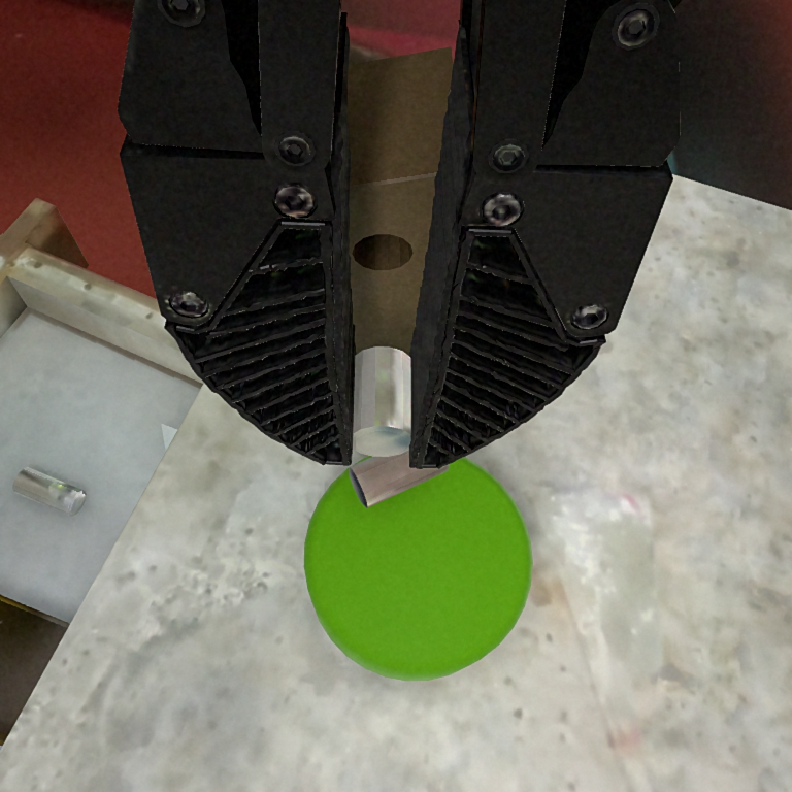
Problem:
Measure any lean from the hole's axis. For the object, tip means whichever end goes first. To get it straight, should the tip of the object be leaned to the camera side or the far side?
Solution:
Lean it 7° to the camera side.
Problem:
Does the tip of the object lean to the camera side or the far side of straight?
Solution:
It leans to the far side, by 7°.
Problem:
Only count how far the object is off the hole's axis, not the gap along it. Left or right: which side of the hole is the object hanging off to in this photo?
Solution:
left
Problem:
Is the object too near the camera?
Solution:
No
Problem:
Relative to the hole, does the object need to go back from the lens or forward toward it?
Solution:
Forward toward the lens, 2.5 mm.
